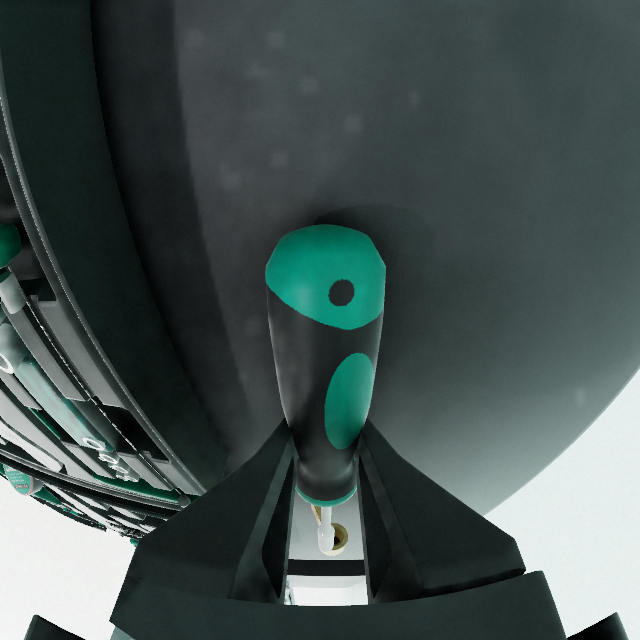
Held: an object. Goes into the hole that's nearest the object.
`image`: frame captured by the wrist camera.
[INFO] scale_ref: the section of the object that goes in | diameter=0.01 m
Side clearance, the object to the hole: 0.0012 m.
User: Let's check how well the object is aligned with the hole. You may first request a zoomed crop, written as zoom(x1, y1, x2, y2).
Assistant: zoom(270, 500, 370, 600)
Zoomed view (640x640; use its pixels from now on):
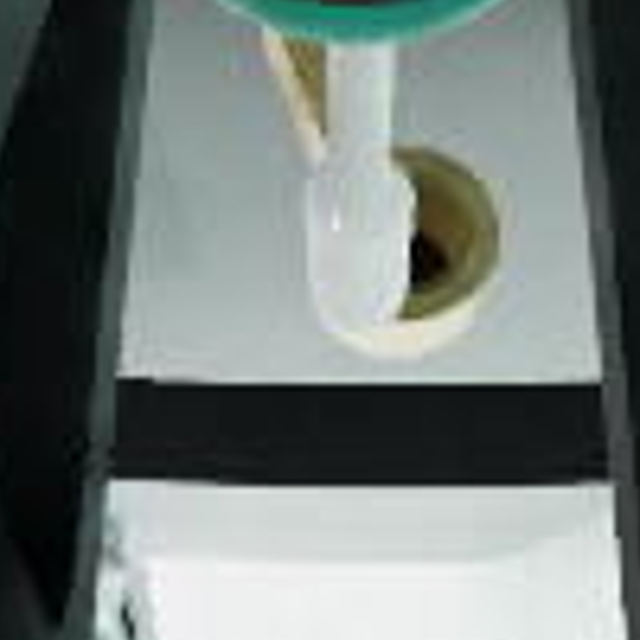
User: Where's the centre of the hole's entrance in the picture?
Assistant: (403, 233)
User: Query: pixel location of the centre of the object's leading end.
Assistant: (358, 289)
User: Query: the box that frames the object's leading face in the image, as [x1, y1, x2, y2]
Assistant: [310, 246, 406, 331]
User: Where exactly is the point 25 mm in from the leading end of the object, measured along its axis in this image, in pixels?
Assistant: (359, 221)
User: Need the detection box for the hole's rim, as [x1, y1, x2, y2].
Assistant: [345, 180, 460, 286]
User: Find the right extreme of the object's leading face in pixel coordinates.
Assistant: (406, 288)
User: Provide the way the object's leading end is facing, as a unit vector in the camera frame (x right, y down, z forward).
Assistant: [0.01, 0.82, 0.57]
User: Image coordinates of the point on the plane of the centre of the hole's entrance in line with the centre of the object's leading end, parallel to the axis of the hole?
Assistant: (358, 294)
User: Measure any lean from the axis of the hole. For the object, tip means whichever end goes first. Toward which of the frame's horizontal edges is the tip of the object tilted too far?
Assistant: Toward the bottom edge
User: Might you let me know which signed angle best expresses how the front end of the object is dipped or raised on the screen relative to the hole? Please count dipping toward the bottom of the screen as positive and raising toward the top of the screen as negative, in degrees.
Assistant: +7°
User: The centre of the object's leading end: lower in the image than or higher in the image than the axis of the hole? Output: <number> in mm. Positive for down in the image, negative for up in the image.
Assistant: 7.0
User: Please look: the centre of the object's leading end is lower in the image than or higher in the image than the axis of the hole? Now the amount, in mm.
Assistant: 7.0 mm lower
